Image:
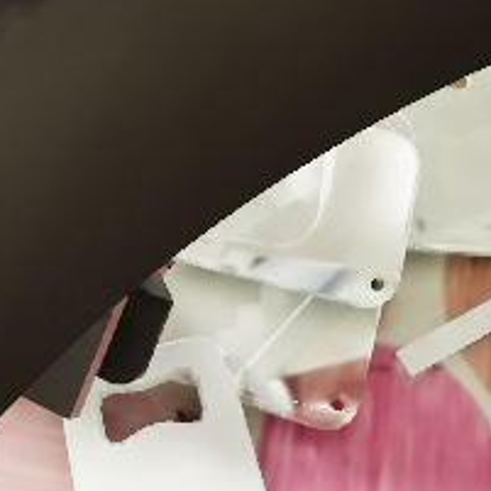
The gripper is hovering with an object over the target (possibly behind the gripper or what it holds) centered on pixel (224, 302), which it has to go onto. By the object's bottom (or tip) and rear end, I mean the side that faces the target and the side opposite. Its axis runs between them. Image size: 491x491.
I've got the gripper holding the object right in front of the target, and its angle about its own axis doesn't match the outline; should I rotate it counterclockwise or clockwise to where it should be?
Rotate it 2° clockwise.
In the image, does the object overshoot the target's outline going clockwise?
No.
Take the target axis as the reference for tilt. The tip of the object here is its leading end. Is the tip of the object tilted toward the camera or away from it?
away
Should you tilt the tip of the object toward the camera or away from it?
toward
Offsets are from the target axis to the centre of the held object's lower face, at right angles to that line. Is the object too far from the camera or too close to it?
Too far from the camera, by 28 mm.
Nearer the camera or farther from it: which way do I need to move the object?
Nearer the camera.
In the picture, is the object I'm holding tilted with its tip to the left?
No
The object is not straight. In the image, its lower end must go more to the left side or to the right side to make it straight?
left
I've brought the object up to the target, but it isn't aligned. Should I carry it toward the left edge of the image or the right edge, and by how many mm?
The left edge, 10 mm
